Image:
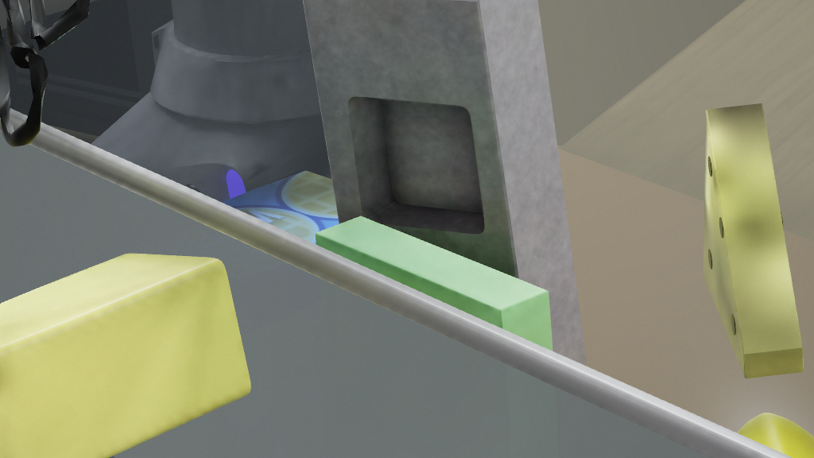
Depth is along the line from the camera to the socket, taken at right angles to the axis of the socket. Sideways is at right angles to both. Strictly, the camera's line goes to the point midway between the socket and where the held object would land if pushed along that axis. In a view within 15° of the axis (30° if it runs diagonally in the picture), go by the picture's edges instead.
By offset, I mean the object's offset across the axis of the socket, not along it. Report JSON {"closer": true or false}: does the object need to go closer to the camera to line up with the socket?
{"closer": true}
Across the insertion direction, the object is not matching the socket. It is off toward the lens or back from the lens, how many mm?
Back from the lens, 4.8 mm.
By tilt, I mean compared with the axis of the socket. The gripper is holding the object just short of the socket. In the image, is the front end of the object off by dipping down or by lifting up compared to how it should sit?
down
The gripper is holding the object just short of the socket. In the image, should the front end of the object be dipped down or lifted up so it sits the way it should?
up
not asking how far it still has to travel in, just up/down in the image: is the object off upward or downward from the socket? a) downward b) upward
a
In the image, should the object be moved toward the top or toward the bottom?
Top
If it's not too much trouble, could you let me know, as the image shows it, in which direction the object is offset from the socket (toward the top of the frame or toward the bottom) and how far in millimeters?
Toward the bottom of the frame, 6.3 mm
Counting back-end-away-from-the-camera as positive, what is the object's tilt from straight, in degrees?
8 degrees
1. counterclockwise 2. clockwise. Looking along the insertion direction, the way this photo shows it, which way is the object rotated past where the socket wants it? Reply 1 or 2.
1
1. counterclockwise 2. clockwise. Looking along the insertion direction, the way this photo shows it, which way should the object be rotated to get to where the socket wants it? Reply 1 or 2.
2
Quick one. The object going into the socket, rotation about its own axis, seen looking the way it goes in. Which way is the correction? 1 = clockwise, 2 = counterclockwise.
1
